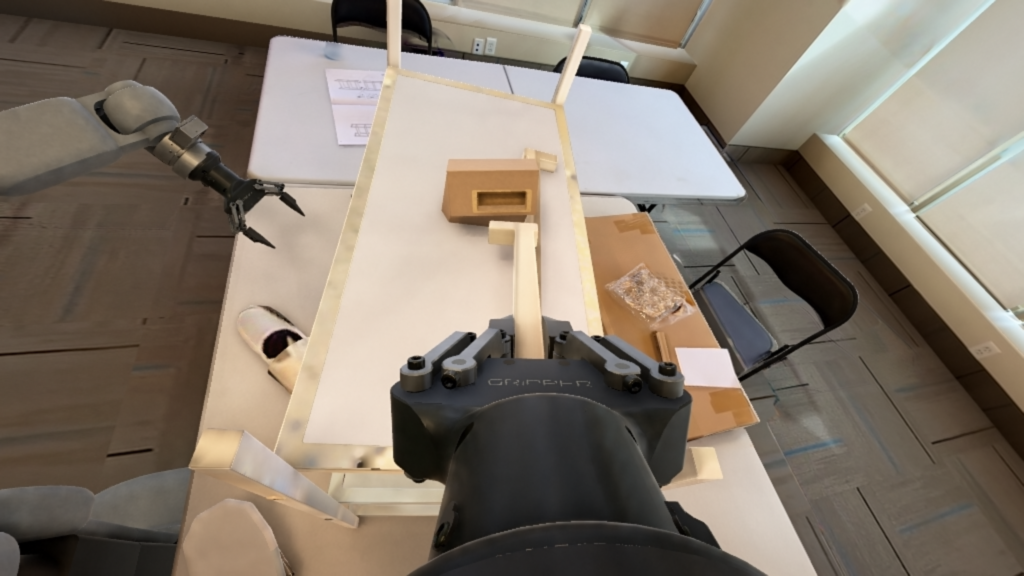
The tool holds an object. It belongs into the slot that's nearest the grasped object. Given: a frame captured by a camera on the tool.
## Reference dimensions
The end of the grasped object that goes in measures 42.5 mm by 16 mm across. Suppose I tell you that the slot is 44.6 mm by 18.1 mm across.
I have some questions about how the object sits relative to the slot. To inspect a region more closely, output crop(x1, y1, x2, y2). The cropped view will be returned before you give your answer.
crop(400, 150, 620, 370)
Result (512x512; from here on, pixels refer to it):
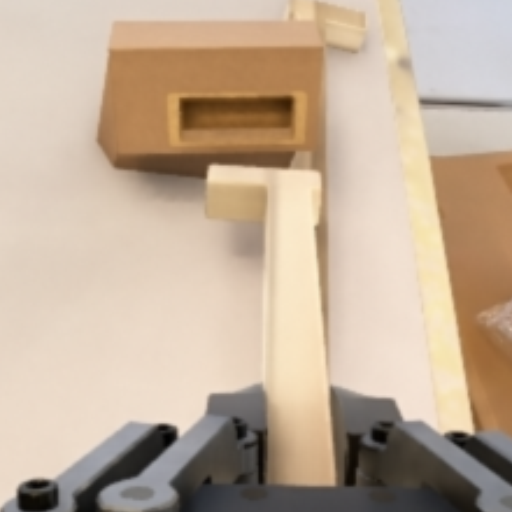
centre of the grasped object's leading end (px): (263, 186)
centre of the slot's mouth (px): (237, 119)
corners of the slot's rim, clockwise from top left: (178, 97), (296, 96), (294, 140), (180, 142)
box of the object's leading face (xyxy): [207, 163, 320, 208]
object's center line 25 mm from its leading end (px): (262, 214)
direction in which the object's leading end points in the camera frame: [0.01, -0.54, 0.84]
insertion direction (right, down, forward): [-0.07, -0.59, 0.80]
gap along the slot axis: 15 mm
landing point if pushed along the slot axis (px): (260, 168)
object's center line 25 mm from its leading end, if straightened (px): (268, 218)
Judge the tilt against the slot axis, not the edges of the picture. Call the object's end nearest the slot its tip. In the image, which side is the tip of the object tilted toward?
Right
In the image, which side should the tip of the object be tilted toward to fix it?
Left
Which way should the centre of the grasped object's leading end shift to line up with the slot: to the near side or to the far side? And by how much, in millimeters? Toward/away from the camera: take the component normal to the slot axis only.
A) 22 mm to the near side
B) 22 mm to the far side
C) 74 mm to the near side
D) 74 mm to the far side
A
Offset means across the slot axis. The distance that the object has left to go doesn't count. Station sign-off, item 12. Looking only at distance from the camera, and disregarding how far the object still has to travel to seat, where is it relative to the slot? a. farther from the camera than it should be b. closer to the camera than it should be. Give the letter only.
a
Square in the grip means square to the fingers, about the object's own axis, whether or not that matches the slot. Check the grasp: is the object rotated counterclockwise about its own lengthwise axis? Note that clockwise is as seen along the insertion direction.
no
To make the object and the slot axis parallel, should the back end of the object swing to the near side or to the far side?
far side
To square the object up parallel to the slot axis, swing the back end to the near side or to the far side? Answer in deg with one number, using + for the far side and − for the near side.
4
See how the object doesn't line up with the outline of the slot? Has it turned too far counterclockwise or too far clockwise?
clockwise
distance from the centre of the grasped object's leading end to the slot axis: 23 mm
